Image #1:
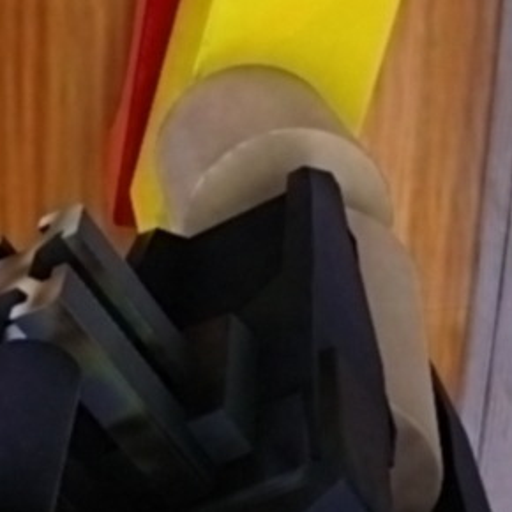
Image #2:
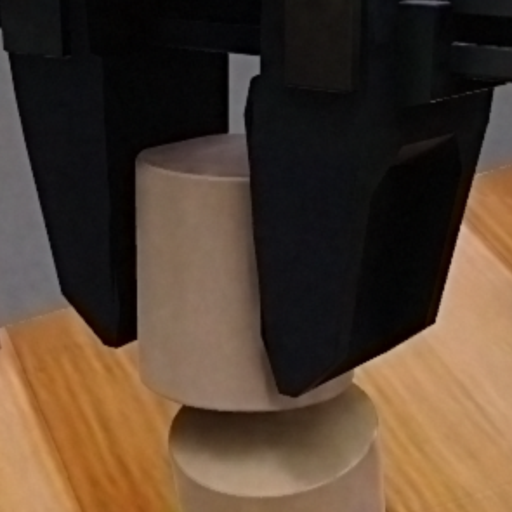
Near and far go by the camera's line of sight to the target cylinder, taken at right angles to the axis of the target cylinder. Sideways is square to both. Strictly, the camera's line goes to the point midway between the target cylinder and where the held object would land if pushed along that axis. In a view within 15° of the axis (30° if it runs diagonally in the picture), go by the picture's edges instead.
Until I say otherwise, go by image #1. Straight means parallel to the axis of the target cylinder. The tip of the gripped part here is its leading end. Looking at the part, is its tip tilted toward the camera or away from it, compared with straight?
toward
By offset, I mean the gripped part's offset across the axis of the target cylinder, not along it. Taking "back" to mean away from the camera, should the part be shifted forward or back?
forward
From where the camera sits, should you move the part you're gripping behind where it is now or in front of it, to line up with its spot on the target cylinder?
In front
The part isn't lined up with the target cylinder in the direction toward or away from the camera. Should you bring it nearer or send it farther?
Nearer
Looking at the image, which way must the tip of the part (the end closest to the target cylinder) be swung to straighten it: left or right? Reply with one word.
left
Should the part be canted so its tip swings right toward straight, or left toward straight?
Left
